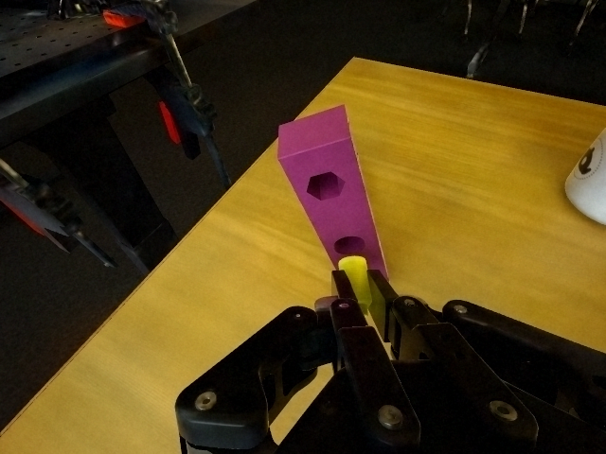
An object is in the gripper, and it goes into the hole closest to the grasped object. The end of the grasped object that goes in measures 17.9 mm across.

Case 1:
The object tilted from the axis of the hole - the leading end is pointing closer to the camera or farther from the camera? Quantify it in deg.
closer, 6°

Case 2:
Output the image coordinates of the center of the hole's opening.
(349, 245)

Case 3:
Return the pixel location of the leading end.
(352, 262)

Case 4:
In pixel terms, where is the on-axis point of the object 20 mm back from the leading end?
(356, 295)

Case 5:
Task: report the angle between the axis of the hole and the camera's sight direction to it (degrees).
56°

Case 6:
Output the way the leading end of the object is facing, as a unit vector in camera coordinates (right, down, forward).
[-0.03, -0.84, 0.54]

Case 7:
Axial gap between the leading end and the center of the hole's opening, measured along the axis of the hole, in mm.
10.4 mm

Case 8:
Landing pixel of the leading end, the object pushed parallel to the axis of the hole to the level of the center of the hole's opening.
(350, 247)

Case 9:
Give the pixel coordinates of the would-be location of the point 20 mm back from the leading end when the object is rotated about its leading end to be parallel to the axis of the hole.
(356, 293)
